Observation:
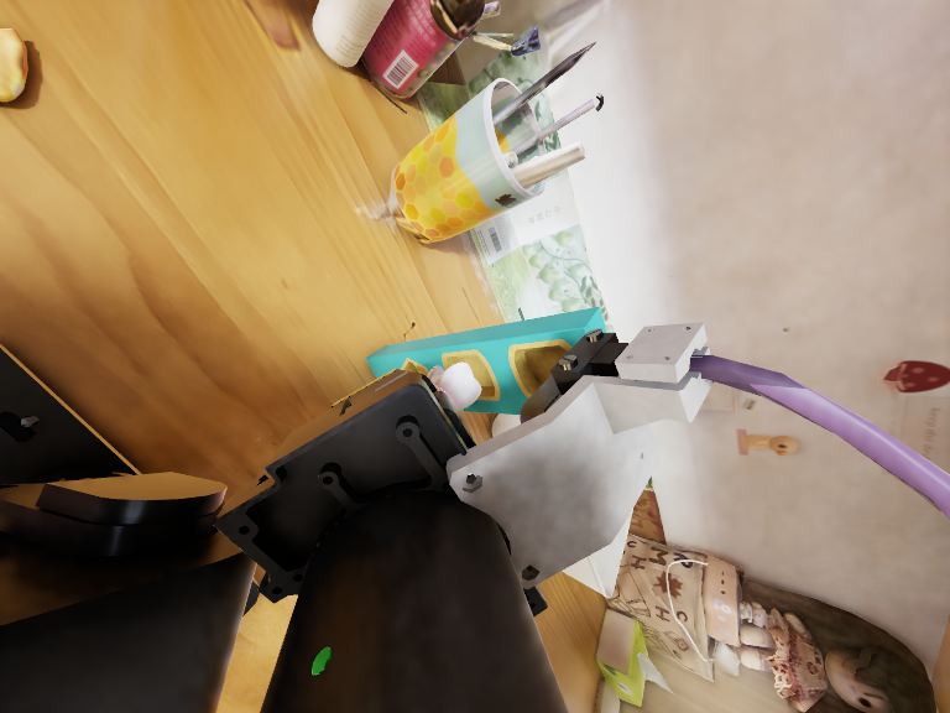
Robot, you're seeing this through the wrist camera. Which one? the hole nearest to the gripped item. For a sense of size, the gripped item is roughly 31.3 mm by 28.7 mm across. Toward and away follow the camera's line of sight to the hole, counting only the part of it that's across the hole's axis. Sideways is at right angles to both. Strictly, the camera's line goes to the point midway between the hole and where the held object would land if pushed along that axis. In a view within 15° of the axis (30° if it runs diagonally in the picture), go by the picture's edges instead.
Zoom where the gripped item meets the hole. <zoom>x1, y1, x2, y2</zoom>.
<zoom>410, 320, 540, 450</zoom>
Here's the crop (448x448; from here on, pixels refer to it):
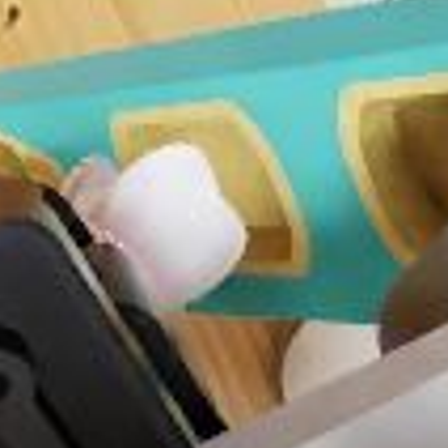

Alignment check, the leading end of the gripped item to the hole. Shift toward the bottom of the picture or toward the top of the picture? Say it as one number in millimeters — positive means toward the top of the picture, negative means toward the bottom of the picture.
-4.1

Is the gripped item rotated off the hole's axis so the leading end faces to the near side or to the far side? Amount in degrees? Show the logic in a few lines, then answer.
If it were straight, the gripped item would be seen about 53° from end-on
It's seen about 58° from end-on
Its back end leans 58 - 53 = 5° to the far side, so its leading end points to the near side
Answer: near side, 5 deg

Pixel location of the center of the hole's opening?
(207, 193)

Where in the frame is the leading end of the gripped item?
(175, 195)

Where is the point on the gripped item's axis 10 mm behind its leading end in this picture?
(143, 226)

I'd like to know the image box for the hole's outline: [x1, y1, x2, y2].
[126, 116, 292, 262]

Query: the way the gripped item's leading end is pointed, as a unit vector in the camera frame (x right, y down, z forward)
[0.58, -0.55, 0.60]

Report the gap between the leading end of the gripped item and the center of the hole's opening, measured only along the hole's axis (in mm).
4.8 mm

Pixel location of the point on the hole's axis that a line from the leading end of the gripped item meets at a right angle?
(193, 206)

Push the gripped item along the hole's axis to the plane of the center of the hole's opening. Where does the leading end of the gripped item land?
(188, 181)

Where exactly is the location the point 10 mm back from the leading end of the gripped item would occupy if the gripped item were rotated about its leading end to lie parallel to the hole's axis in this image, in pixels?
(144, 224)
